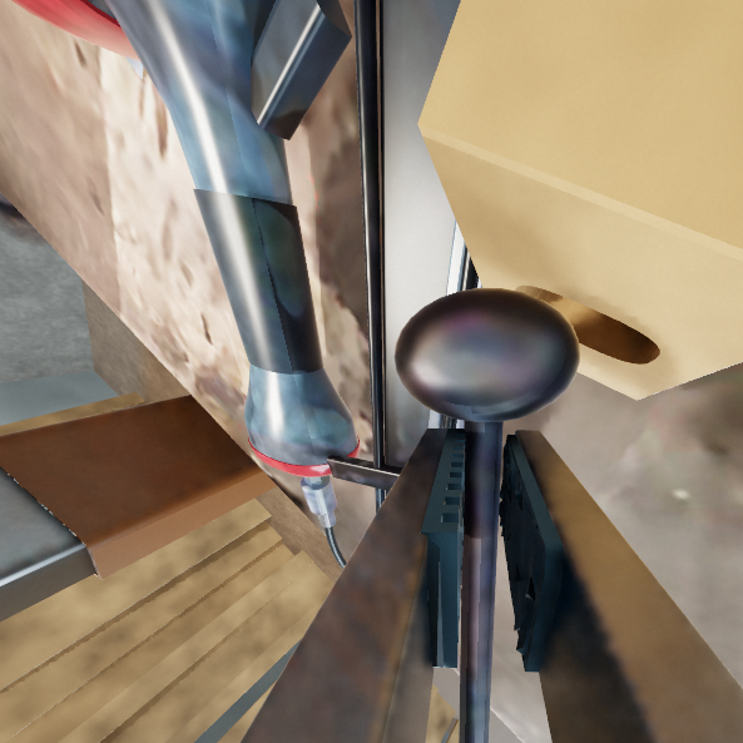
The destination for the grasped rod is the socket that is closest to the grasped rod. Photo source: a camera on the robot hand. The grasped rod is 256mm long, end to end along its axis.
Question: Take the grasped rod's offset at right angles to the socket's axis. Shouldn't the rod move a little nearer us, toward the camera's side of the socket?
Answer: No

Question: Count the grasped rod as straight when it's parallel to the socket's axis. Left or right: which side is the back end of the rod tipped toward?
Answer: Right

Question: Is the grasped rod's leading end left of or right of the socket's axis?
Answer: left

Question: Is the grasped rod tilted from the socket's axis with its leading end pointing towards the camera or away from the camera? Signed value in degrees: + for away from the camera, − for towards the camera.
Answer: 0

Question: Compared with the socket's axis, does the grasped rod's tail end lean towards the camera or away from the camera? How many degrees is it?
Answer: 0°

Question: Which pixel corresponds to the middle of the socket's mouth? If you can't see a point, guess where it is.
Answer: (582, 327)

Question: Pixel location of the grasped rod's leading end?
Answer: (486, 296)

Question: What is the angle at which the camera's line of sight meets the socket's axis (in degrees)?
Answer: 72°

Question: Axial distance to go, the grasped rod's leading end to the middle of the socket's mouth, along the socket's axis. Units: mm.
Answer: 9.8 mm

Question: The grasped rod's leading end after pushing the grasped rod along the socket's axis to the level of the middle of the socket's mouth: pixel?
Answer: (508, 247)
